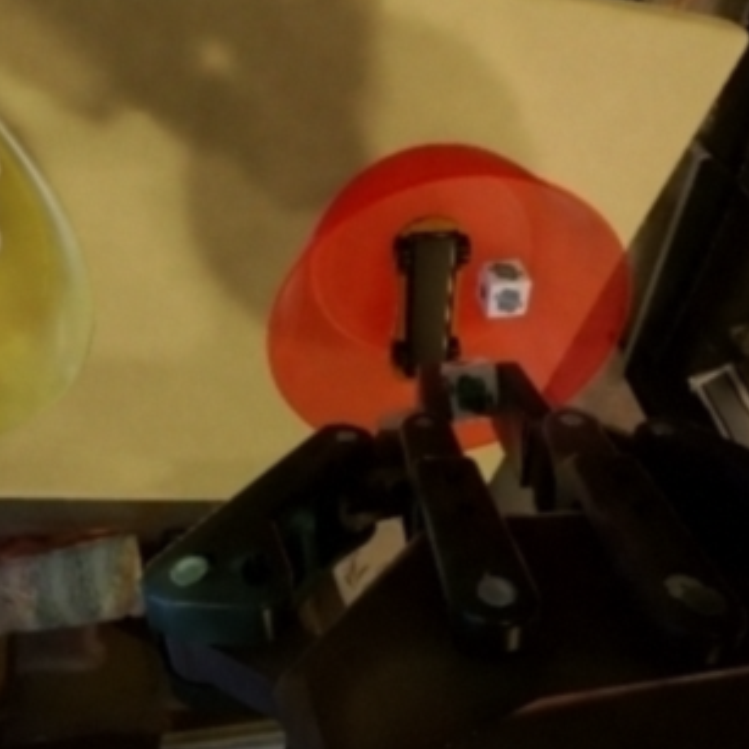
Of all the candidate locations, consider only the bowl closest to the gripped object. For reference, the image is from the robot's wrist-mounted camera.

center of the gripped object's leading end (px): (460, 385)
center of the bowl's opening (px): (447, 348)
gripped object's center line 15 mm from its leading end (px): (469, 393)
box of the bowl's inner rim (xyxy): [272, 176, 626, 454]
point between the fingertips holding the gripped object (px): (466, 391)
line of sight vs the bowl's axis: 44°
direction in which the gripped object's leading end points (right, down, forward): [-0.01, -0.23, 0.97]
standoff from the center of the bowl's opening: 17.3 mm
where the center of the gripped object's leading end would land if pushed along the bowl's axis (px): (449, 348)
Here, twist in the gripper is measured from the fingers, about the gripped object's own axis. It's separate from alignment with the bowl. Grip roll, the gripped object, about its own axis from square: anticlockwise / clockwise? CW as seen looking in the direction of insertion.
anticlockwise
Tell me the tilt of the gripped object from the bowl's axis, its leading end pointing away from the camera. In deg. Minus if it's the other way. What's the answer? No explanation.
+36
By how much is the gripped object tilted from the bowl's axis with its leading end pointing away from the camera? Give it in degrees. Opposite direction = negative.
+36
